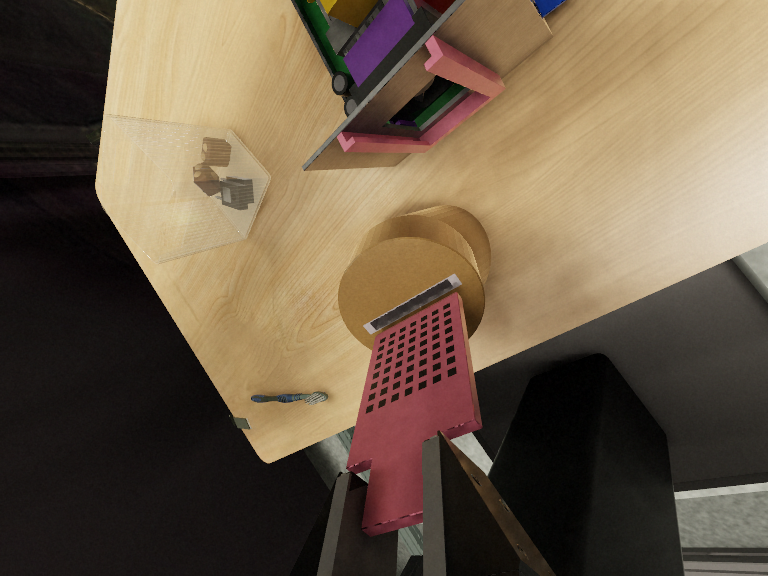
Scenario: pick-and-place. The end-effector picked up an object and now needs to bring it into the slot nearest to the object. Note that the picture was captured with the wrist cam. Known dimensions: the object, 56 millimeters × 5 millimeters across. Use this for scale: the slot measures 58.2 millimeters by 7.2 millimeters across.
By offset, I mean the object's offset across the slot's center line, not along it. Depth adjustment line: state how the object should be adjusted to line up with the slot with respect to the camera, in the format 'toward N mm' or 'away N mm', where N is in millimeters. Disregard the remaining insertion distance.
away 3.2 mm
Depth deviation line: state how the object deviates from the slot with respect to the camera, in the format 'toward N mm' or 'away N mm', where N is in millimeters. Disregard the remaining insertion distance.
toward 3.2 mm
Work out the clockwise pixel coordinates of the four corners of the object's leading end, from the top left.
(376, 334), (456, 290), (460, 296), (381, 338)
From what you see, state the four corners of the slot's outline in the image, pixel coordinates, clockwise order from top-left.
(369, 322), (447, 278), (454, 287), (376, 330)
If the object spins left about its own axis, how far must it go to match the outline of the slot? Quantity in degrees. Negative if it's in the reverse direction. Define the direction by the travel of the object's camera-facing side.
0
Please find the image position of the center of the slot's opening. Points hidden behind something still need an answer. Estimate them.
(409, 306)
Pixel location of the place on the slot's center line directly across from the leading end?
(408, 320)
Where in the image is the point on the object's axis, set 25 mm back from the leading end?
(414, 343)
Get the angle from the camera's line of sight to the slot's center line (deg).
33
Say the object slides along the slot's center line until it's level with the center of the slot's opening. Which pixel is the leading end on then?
(417, 302)
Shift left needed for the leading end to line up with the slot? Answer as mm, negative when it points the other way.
4.3
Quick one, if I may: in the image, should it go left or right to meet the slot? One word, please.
left
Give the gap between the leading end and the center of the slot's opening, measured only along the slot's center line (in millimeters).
15.0
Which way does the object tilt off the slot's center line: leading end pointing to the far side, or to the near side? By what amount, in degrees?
1° to the far side
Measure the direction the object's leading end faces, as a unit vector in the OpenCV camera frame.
[0.11, -0.48, 0.87]
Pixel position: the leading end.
(416, 316)
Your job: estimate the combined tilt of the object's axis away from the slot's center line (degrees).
1
